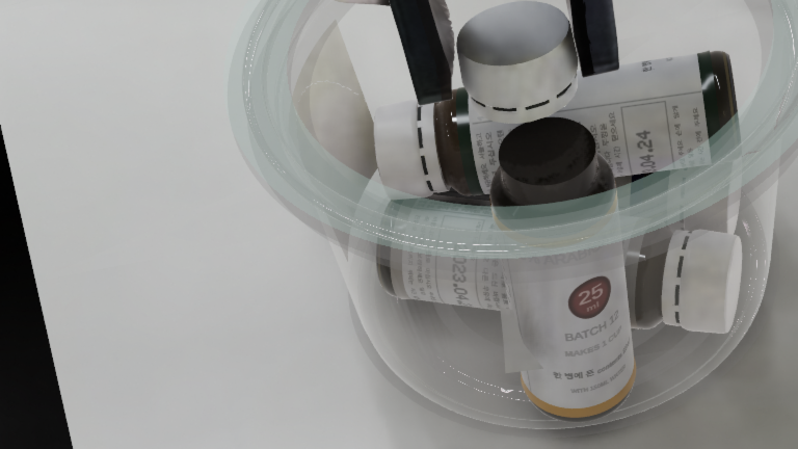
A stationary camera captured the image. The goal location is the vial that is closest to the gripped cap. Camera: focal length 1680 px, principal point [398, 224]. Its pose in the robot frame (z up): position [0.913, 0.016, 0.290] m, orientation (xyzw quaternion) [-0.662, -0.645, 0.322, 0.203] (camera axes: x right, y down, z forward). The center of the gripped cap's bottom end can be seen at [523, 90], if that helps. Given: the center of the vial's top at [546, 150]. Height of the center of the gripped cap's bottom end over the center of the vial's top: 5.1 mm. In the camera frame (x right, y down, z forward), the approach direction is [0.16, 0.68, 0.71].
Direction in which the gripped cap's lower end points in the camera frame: [0.20, 0.76, 0.62]
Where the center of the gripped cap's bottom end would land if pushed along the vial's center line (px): [526, 110]
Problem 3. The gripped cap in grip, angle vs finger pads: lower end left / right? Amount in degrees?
1° left
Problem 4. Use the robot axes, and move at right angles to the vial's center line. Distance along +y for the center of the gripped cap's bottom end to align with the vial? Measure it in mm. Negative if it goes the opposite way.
4
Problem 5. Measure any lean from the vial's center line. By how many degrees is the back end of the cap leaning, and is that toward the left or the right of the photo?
2°, toward the left.
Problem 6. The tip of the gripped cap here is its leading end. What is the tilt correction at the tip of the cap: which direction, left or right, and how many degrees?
Left, 2°
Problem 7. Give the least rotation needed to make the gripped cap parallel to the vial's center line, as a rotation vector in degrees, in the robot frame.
[-2, 6, 0]
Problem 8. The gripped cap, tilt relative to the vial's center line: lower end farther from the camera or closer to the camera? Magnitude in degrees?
6° closer
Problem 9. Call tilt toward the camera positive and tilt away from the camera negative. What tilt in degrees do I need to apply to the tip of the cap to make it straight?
-6°
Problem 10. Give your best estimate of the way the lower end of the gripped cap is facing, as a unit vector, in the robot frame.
[0.11, 0.04, -0.99]
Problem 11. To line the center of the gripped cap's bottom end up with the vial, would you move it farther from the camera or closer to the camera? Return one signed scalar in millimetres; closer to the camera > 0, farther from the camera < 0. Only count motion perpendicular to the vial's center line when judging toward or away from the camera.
12
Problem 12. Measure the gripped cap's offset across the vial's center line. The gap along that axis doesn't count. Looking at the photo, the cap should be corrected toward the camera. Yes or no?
Yes
